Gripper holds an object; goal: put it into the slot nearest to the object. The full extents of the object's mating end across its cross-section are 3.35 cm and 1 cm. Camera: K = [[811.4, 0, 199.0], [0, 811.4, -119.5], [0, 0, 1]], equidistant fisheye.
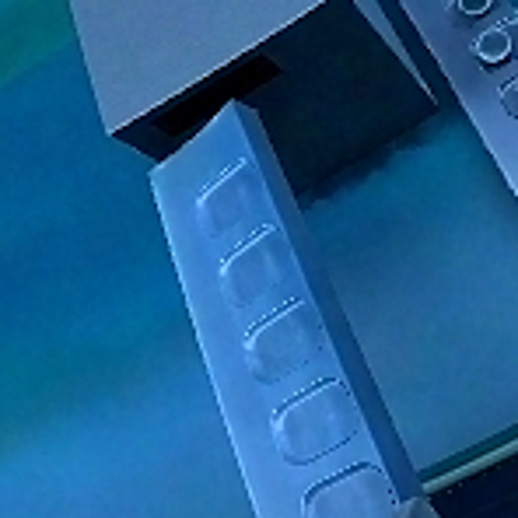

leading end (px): [200, 141]
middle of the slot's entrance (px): [215, 97]
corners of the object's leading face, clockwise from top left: [146, 172], [231, 97], [257, 108], [173, 181]
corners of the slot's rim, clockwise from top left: [147, 122], [261, 52], [283, 71], [173, 137]
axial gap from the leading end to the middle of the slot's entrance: 11.1 mm
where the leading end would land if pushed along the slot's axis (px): [188, 108]
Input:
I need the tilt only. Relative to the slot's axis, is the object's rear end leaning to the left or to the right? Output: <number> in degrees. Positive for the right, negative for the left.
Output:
-0.6
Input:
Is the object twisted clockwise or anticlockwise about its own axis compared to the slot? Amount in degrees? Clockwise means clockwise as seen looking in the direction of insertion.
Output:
anticlockwise, 13.0°
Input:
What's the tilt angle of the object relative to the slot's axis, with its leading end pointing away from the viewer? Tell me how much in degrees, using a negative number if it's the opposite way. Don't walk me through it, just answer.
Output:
7.9
